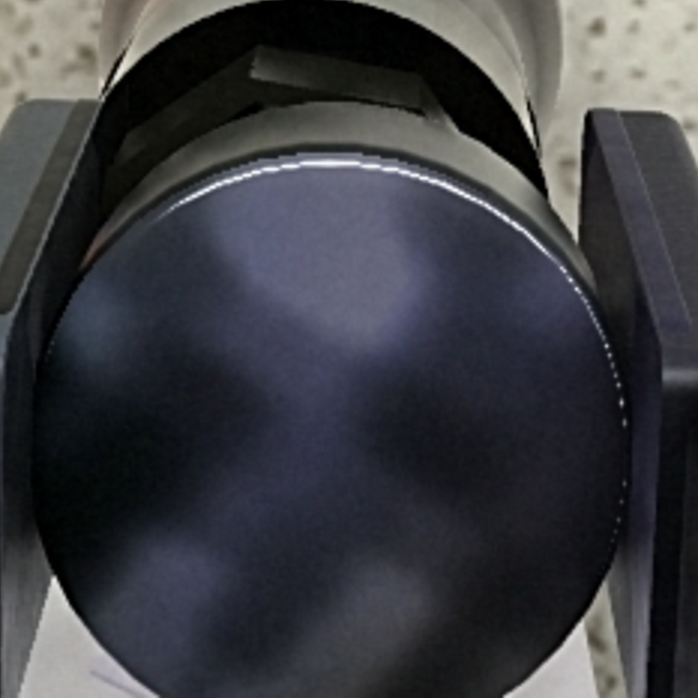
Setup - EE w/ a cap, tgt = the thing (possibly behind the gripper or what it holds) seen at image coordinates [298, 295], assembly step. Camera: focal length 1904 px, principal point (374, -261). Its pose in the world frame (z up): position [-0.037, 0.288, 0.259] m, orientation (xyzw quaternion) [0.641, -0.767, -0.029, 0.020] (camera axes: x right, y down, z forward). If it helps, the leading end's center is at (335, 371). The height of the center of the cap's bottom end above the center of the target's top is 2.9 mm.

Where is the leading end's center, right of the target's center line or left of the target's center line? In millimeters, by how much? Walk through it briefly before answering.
Leading end at (335, 371), target at (298, 295)
Gap along the axis ≈ 2.9 mm
Pushed straight on, it lands at (337, 352)
Its miss has a component of 44.0 px right
Scale that way ≈ 16.52 px/mm
Offset = 44.0 / 16.52 = 2.7 mm
Final answer: right, 2.7 mm
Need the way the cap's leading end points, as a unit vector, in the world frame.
[-0.05, 0.01, -1.00]
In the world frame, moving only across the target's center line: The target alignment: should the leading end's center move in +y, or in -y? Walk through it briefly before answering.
Move right ≈ -2.7 mm, along [-0.27, -0.96, 0.00]
Move away from the camera ≈ -3.3 mm, along [-0.96, 0.27, 0.00]
y: -2.7 × -0.96 + -3.3 × 0.27 = 1.7 mm
Final answer: +y
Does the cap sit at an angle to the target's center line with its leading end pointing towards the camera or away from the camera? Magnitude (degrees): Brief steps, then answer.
If it were straight, the cap would be seen about 22° from end-on
It's seen about 20° from end-on
Its back end leans 22 - 20 = 2° towards the camera, so its leading end points away from the camera
Final answer: away, 2 degrees
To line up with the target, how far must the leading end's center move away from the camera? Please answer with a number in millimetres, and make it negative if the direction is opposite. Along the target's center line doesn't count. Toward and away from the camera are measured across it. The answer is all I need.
-3.3
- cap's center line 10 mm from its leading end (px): (330, 437)
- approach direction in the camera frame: [0.01, -0.07, 1.00]
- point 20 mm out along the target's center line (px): (279, 440)
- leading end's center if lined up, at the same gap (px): (296, 313)
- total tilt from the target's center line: 3 degrees
